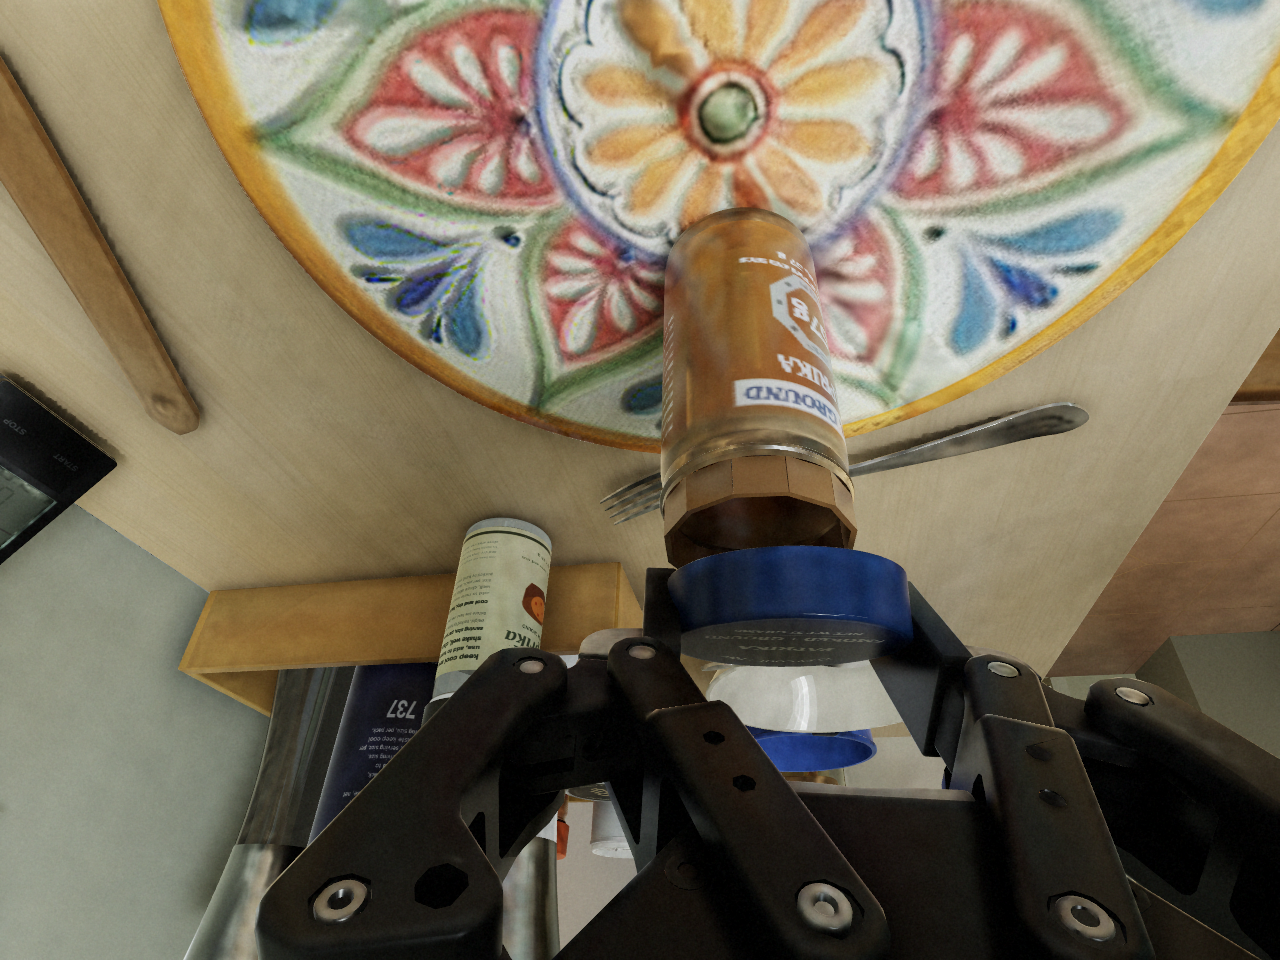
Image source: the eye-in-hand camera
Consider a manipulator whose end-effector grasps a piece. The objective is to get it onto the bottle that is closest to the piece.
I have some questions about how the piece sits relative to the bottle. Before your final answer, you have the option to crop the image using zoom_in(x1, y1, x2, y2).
zoom_in(570, 360, 960, 750)
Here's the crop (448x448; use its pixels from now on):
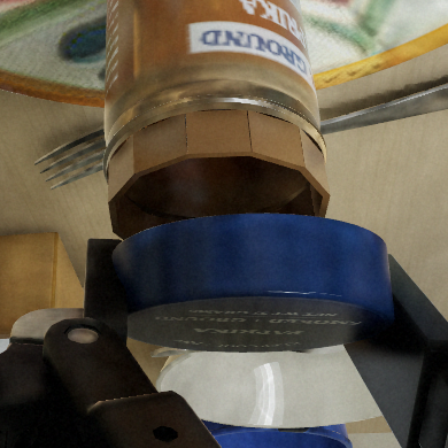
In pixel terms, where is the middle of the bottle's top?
[216, 216]
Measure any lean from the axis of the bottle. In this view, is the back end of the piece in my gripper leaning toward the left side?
Yes
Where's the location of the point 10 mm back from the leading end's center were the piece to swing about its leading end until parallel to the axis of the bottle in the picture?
[250, 306]
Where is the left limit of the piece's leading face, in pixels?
[113, 261]
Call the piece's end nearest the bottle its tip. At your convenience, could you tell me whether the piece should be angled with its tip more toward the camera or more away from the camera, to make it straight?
Away
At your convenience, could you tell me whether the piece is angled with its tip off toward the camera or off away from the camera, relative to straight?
Toward
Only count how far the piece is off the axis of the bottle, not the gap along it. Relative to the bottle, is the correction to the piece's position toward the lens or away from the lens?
Away from the lens
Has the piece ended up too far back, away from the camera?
No
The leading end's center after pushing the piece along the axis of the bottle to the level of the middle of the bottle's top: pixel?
[240, 204]
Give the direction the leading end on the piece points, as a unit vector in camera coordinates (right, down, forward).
[0.03, -0.91, 0.42]
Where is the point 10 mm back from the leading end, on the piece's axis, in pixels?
[248, 309]
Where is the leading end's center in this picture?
[245, 257]
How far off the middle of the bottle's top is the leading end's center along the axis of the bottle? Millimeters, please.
11.6 mm
